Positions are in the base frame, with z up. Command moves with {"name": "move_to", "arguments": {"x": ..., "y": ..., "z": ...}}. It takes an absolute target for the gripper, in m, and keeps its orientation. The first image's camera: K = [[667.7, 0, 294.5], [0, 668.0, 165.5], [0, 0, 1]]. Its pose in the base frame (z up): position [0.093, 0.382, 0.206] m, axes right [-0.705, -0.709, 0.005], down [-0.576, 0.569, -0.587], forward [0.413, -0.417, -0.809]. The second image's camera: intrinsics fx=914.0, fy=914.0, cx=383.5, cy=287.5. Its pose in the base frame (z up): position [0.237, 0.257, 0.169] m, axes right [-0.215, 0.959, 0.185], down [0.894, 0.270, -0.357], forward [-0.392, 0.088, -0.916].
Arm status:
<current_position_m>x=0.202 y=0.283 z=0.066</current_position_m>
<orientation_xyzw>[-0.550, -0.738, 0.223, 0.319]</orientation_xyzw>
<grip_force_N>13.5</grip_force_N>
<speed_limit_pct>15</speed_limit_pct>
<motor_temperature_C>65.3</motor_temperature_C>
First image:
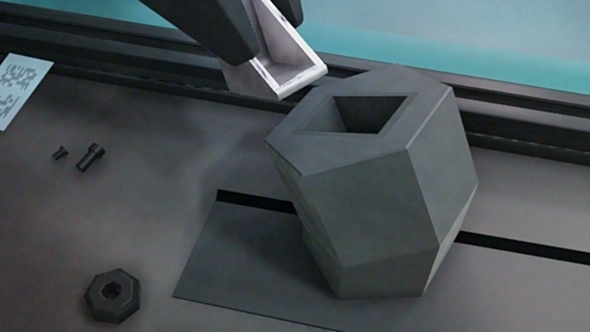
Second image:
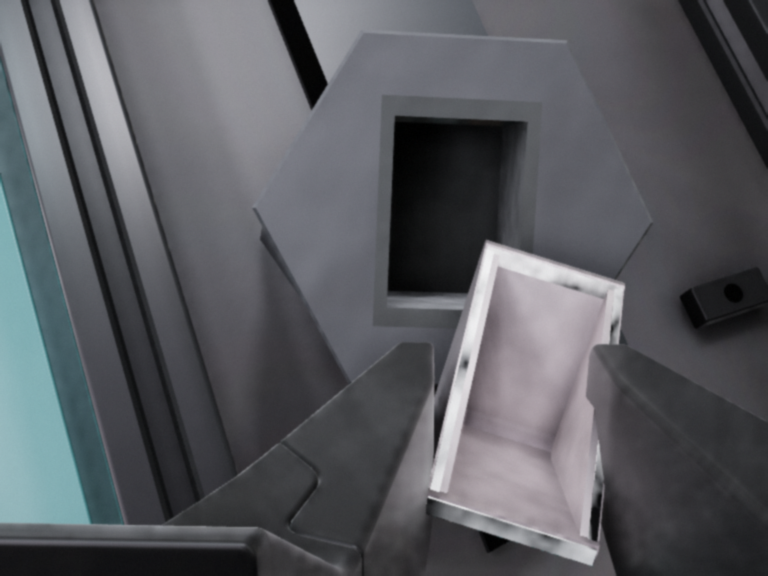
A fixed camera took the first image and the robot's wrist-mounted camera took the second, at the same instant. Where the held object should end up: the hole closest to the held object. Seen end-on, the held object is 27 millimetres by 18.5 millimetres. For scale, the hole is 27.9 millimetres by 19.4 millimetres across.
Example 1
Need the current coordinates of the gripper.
x=0.202 y=0.283 z=0.066
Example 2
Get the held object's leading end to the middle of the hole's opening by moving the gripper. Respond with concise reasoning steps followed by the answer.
Now at x=0.202 y=0.283 z=0.066
Move by x=-0.021 y=-0.011 z=-0.006
x: 0.202 - 0.021 = 0.181
y: 0.283 - 0.011 = 0.272
z: 0.066 - 0.006 = 0.060
=> {"name": "move_to", "arguments": {"x": 0.181, "y": 0.272, "z": 0.060}}
